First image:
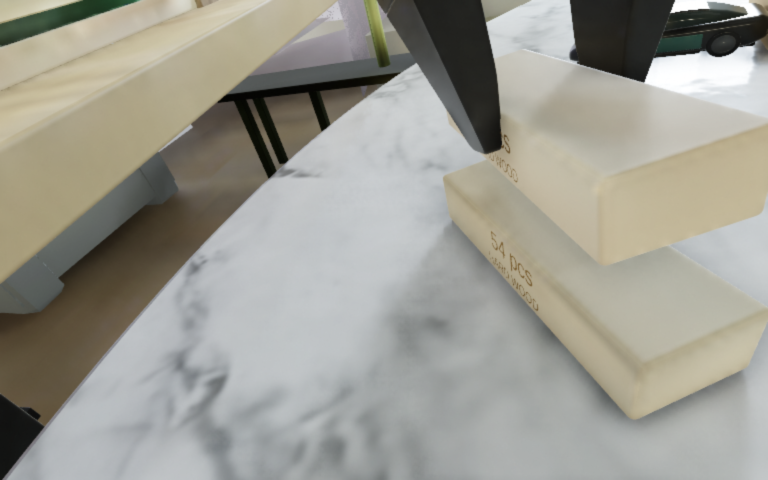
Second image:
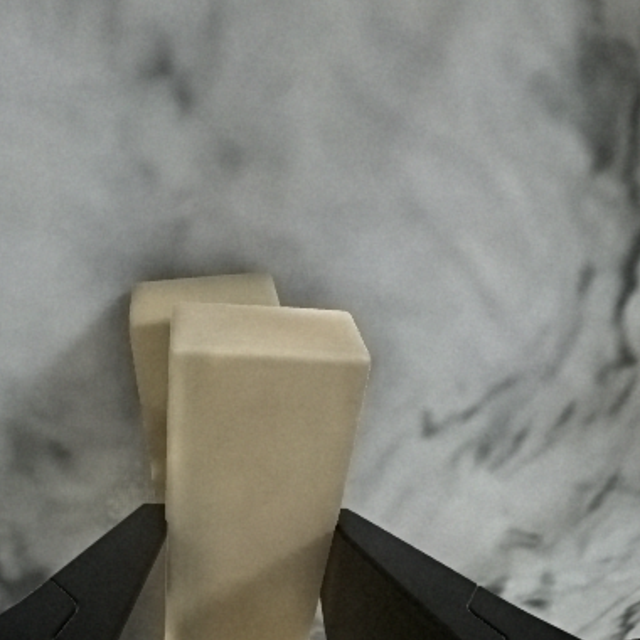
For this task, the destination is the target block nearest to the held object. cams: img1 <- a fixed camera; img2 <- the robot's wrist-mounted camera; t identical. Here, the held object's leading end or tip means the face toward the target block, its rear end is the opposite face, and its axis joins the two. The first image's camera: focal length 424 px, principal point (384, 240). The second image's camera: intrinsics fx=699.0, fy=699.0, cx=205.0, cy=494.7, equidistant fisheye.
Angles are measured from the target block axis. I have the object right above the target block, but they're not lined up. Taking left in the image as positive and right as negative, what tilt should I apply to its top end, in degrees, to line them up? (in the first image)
-3°

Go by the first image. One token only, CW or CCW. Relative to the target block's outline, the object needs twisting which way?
CCW

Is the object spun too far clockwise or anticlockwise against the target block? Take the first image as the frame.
clockwise

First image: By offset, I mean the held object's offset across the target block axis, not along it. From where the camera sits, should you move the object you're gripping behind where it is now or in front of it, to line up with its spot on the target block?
In front

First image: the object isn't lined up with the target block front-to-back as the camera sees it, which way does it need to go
forward, toward the camera

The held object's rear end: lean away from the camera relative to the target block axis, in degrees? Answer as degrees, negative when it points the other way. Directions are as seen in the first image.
3

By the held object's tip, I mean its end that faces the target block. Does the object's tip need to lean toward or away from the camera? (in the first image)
It needs to lean away from the camera.

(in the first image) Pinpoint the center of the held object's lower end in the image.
(552, 155)

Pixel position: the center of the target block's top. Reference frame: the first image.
(558, 220)

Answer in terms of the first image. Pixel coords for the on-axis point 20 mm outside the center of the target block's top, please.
(558, 138)

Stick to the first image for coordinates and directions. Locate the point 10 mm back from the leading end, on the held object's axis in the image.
(550, 111)

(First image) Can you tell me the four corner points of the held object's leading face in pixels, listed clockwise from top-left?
(448, 125), (529, 98), (766, 216), (601, 270)

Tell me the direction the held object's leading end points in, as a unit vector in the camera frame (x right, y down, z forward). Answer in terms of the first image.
[0.27, 0.80, 0.53]

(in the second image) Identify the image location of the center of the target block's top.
(219, 492)

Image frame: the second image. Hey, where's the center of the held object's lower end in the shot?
(241, 511)

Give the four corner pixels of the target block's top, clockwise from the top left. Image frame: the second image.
(125, 322), (284, 309), (283, 608), (174, 616)

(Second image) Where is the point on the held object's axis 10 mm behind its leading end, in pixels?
(244, 553)

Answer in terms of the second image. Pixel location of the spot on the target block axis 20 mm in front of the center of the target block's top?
(225, 573)

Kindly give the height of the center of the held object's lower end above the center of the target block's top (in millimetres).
12 mm

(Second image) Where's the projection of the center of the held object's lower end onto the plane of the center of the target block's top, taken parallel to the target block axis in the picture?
(236, 463)

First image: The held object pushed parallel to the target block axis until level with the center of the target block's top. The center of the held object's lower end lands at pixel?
(553, 202)

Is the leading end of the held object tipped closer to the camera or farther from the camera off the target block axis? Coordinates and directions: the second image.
Farther

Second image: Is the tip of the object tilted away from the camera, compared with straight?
Yes
